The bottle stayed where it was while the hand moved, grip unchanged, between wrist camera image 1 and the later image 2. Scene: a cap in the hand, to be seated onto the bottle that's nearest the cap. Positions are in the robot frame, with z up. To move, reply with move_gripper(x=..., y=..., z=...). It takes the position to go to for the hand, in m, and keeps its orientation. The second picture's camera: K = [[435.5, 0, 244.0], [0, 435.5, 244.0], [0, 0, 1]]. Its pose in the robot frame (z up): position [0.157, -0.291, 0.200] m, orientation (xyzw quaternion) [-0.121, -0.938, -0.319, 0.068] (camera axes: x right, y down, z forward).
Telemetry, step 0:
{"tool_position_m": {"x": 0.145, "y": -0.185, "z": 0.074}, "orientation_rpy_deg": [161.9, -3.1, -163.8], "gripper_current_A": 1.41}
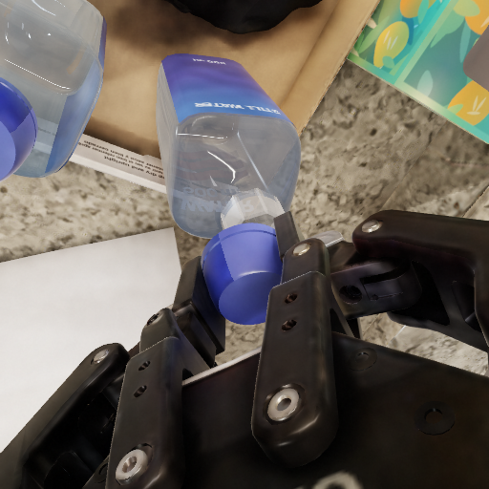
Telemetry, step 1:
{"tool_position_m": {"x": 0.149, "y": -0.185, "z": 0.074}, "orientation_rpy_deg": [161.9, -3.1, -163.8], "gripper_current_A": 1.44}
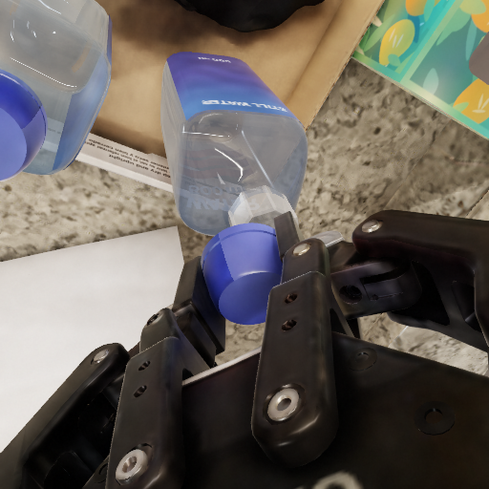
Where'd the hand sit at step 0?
{"x": 0.145, "y": -0.185, "z": 0.074}
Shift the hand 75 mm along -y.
move_gripper(x=0.149, y=-0.260, z=0.074)
